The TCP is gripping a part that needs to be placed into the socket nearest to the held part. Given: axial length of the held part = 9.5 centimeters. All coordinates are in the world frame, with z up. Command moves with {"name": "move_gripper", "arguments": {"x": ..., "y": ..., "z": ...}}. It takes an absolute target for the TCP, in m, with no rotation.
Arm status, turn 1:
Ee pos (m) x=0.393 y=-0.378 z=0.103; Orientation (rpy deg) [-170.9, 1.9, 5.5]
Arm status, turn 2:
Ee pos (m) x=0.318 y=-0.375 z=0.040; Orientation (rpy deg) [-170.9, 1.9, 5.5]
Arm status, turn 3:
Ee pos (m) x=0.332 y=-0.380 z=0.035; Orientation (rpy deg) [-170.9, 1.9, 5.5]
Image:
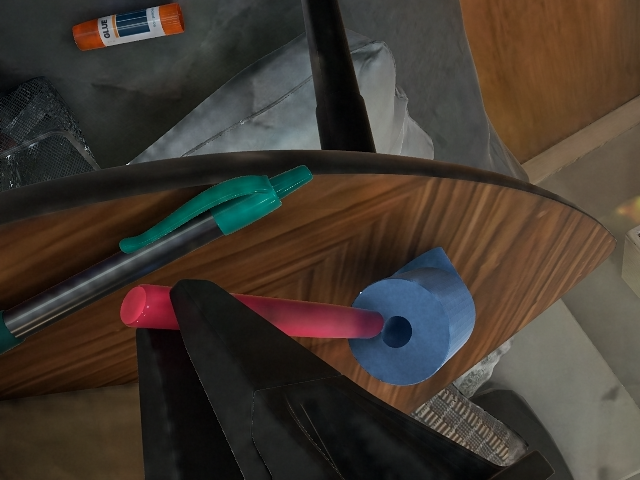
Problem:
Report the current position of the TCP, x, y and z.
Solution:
x=0.332 y=-0.380 z=0.035
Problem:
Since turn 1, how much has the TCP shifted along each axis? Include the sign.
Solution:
x=-0.061 y=-0.002 z=-0.068
